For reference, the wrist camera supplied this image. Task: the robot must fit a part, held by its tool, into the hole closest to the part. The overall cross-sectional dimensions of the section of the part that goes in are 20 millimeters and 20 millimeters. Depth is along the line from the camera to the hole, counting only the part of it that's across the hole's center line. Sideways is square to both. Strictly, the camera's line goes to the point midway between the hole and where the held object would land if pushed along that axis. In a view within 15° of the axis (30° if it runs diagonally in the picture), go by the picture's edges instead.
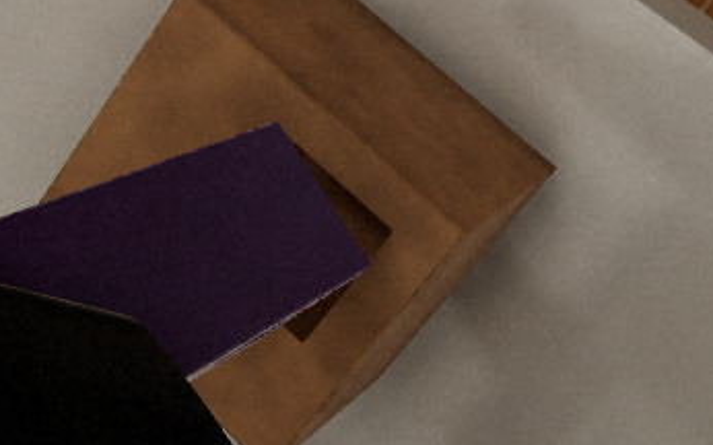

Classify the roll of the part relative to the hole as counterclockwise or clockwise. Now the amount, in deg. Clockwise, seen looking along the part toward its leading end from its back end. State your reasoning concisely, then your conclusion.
Across its leading end, its midline runs from (225, 164) to (313, 301)
Matched to the hole, that would run from (212, 177) to (327, 287)
So it's rolled about 16° clockwise
Answer: Clockwise, 16°
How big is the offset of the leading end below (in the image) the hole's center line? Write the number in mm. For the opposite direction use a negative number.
-1.3
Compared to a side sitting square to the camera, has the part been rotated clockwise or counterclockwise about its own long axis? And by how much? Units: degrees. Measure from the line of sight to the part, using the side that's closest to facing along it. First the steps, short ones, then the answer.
Across its leading end, its midline runs from (225, 164) to (313, 301)
Square to the camera, that would run from (233, 159) to (304, 305)
So it's rolled about 8° counterclockwise
Answer: Counterclockwise, 8°
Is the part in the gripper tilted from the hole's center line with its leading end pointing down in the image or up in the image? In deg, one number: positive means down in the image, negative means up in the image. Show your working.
Leading end at (269, 231)
30 mm back along its center line: (140, 293)
If it were straight, that would be at (142, 301)
The difference has a component of 7.8 px up in the image
At about 9.78 px/mm, that's 7.8 / 9.78 = 0.8 mm
Its back end leans asin(0.8 / 30) = 2° that way, so its leading end points down in the image
Answer: 2
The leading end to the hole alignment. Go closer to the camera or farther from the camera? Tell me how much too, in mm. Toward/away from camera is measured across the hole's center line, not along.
Farther, 7.3 mm
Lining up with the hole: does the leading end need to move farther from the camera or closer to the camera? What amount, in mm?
Farther, 7.3 mm
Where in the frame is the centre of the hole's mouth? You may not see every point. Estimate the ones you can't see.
(287, 233)
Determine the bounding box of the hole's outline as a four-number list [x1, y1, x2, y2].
[188, 121, 393, 344]
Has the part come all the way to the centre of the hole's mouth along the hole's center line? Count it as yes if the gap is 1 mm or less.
No
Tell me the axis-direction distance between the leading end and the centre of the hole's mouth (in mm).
16.8 mm
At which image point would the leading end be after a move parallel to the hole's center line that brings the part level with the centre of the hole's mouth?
(325, 200)
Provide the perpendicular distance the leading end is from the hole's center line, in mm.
7.4 mm
